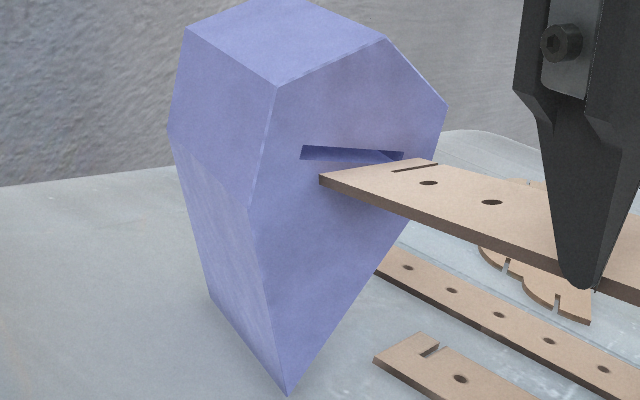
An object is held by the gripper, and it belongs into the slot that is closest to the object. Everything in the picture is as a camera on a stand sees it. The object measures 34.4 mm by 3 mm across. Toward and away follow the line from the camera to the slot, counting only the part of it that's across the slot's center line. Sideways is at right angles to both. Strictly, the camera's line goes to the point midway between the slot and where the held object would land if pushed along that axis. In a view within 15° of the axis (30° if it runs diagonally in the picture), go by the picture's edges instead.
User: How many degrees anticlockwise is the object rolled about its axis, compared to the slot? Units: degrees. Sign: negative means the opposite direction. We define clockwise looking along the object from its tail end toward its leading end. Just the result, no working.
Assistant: 12
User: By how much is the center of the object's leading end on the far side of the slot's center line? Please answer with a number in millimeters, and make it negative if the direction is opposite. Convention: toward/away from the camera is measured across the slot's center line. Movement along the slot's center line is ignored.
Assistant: 7.6
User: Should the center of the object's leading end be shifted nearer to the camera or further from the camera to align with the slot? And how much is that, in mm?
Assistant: nearer, 7.6 mm
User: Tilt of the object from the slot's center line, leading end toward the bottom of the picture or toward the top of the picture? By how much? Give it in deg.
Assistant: down, 10 deg
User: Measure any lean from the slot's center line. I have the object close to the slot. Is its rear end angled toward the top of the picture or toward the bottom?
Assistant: Top
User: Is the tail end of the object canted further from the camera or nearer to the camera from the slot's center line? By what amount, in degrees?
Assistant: nearer, 9 deg
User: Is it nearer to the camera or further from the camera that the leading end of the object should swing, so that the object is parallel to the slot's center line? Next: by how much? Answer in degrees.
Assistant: nearer, 9 deg
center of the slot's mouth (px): (353, 155)
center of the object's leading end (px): (370, 170)
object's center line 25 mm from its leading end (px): (421, 186)
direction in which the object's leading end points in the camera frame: [-0.48, -0.20, 0.85]
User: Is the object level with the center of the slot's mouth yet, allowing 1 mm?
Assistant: yes
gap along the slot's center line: 1.0 mm
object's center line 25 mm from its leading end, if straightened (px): (421, 206)
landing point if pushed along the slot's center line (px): (368, 169)
